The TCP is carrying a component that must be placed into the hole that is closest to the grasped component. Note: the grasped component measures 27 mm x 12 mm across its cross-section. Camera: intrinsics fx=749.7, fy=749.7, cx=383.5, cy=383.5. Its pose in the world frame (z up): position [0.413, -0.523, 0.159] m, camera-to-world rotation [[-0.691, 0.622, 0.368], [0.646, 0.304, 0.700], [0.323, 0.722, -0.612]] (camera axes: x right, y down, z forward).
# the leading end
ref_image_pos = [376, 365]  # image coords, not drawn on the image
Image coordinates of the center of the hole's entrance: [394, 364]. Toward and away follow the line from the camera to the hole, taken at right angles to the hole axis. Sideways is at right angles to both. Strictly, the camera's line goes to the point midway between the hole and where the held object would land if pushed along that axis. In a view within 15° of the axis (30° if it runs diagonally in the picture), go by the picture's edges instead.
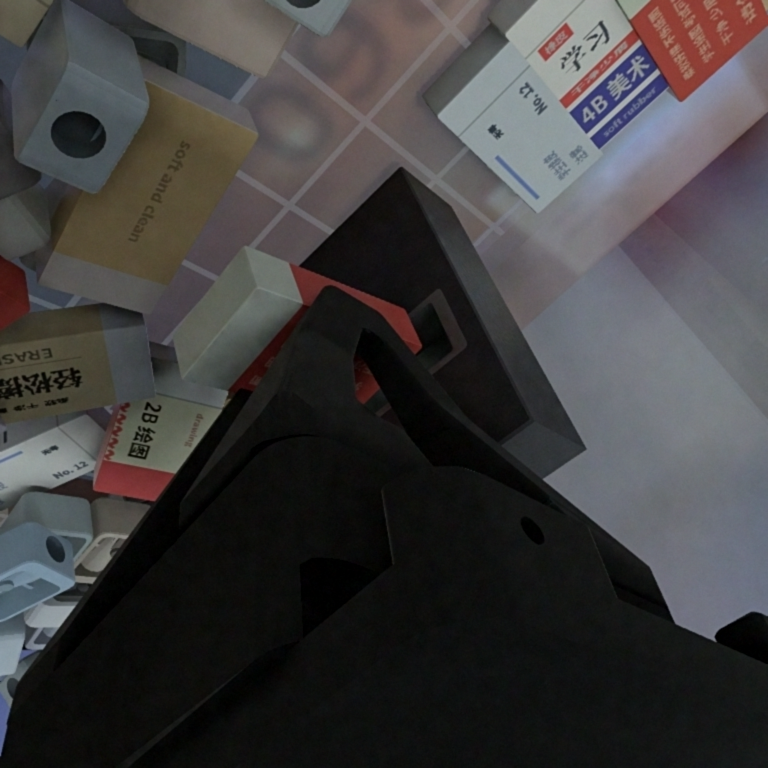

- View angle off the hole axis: 45.5 degrees
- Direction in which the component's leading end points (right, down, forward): [0.71, 0.21, 0.68]
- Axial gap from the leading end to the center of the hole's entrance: 3.6 mm
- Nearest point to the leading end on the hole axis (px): [384, 359]
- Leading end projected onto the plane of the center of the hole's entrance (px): [386, 370]

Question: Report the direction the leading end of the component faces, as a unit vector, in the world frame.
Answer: [-0.11, 0.99, -0.04]

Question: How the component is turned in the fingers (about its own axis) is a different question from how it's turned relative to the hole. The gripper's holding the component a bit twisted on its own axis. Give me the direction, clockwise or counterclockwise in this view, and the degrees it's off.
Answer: Clockwise, 1.6°

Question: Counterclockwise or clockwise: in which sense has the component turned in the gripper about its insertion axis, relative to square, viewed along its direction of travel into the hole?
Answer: Clockwise

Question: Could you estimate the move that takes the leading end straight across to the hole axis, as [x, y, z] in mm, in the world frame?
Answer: [-2.4, 0.0, 0.3]

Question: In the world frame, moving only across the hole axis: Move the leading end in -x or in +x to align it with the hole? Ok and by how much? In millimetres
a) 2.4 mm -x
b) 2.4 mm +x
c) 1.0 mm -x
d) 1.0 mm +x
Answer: a

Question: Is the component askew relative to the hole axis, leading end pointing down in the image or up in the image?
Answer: Up

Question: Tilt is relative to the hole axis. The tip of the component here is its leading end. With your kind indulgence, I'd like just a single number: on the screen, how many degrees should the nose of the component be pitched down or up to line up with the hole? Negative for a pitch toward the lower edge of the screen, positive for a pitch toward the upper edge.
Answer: -6.6°

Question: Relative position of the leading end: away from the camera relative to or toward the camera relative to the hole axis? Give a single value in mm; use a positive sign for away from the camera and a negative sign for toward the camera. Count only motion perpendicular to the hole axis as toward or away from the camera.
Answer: 1.4

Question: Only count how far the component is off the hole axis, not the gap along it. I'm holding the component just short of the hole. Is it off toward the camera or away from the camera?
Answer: It's off away from the camera.

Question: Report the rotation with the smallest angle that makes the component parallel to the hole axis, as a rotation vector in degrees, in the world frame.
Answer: [2, 0, -6]

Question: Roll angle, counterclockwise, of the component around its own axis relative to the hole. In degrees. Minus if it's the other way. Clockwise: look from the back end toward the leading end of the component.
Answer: 0.0
